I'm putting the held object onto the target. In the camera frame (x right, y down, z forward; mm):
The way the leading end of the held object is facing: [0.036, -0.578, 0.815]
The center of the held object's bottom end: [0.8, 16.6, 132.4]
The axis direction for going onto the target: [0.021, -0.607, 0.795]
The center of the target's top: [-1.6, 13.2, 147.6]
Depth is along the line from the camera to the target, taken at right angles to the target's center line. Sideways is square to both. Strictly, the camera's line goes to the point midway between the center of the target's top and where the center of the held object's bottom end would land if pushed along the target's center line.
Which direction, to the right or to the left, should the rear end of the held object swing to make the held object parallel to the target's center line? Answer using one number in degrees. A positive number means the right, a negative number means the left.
1
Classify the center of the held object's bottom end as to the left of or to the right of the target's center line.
right
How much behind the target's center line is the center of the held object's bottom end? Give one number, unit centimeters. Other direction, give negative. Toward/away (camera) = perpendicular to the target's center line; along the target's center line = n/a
-0.66
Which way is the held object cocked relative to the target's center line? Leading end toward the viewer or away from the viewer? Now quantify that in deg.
away, 2°
